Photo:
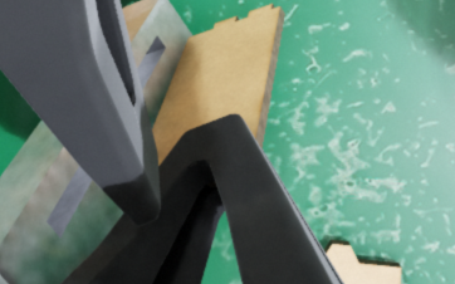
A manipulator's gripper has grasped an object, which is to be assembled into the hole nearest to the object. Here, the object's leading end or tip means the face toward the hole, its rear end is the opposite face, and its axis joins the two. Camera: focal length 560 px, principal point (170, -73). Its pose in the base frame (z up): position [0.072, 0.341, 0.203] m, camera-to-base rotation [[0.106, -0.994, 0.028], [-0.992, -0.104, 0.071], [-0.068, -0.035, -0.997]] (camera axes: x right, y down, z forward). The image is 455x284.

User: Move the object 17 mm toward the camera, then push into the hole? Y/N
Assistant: No. Swing the object's rear end 4 degrees toward the camera, pivoting on its leading end. Roll it 2 degrees clockwise, as seen from its rear end. Then make that move, and guide it straight in.
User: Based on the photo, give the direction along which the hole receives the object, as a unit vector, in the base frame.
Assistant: [-0.44, 0.76, -0.47]
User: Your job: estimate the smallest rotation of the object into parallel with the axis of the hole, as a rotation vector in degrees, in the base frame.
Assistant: [-3, -1, 1]
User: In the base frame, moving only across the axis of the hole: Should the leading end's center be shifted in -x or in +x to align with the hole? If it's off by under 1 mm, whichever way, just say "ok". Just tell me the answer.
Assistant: ok
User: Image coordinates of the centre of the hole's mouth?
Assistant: (117, 117)
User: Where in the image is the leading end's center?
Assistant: (166, 103)
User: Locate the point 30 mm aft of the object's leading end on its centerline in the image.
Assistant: (267, 74)
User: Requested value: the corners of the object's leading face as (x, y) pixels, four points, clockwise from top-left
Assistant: (188, 37), (193, 44), (137, 192), (130, 184)
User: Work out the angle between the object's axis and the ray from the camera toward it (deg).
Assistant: 57 degrees
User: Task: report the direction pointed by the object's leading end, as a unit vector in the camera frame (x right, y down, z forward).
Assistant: [-0.81, 0.37, 0.45]
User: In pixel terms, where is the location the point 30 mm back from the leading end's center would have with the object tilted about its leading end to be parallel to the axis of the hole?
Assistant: (263, 75)
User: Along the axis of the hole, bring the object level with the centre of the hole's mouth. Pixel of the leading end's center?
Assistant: (160, 105)
